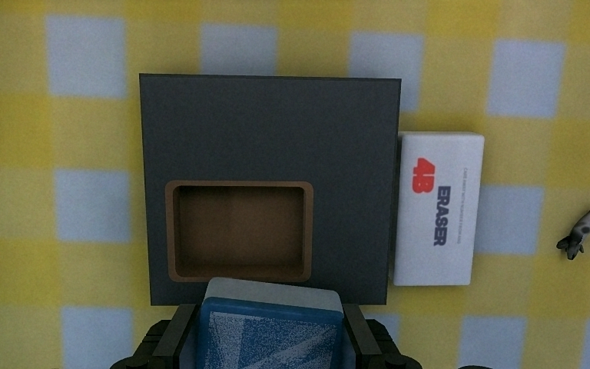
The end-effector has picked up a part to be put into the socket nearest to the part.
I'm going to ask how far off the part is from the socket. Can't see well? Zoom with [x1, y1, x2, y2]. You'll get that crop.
[80, 29, 420, 369]
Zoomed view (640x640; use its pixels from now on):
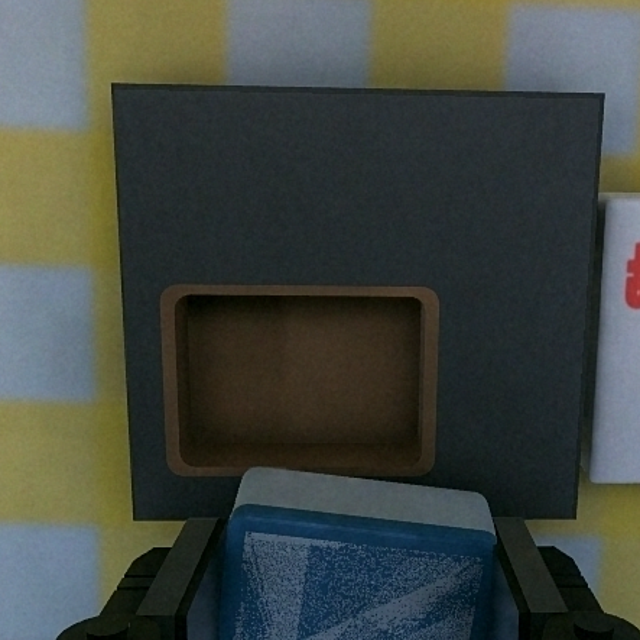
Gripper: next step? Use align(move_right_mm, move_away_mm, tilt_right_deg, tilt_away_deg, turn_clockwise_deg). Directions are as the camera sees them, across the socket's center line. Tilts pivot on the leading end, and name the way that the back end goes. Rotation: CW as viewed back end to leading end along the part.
align(-12.4, -28.6, 0, -2, -7)
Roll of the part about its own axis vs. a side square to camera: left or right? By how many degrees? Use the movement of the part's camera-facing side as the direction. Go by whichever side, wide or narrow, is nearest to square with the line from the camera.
7° right
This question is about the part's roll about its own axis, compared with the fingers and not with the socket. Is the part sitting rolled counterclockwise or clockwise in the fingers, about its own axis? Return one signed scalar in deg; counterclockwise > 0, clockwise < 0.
-7
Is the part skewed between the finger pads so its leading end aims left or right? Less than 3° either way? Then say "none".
none
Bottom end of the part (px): (356, 553)
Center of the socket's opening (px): (301, 383)
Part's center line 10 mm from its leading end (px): (355, 585)
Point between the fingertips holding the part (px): (355, 585)
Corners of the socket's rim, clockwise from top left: (173, 294), (425, 296), (421, 467), (180, 467)
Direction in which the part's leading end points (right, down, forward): [-0.04, -0.25, 0.97]
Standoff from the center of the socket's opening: 6.1 mm
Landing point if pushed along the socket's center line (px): (356, 536)
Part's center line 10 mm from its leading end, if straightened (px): (355, 583)
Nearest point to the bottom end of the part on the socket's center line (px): (298, 394)
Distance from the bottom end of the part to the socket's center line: 31.2 mm
